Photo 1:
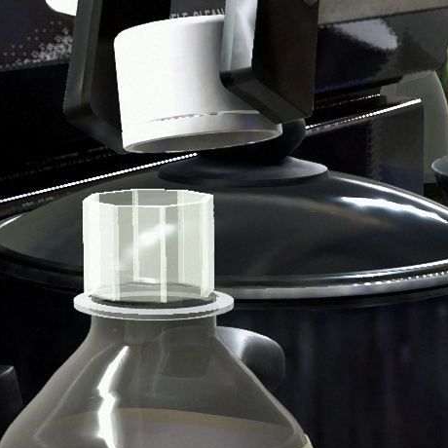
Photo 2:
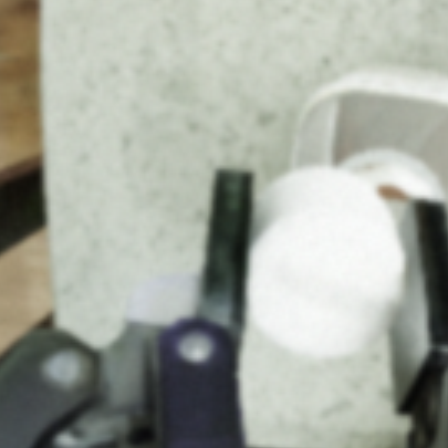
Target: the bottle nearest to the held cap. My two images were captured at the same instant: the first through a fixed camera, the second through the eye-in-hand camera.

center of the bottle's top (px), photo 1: (148, 197)
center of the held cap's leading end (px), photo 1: (203, 143)
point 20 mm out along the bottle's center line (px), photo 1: (146, 95)
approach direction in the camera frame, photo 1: [0.02, 0.99, 0.17]
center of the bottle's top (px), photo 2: (383, 235)
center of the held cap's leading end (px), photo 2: (319, 238)
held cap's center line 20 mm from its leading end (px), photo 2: (325, 281)
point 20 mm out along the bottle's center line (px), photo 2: (380, 262)
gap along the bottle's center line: 11 mm
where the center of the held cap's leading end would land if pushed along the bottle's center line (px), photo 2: (325, 225)
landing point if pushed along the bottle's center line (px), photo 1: (204, 200)
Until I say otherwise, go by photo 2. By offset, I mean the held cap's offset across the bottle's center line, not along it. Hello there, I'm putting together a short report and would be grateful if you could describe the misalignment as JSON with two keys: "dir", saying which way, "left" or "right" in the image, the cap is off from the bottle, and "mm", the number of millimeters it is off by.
{"dir": "left", "mm": 13}
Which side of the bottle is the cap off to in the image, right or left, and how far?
Left, 13 mm
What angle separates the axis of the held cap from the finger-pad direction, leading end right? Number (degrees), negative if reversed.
2
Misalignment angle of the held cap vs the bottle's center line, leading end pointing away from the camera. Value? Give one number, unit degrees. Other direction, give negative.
-6
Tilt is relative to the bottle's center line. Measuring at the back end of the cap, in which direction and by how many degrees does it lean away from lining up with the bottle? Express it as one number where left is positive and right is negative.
-11°
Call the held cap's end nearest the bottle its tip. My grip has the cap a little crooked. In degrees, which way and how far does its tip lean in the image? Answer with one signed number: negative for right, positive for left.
11°
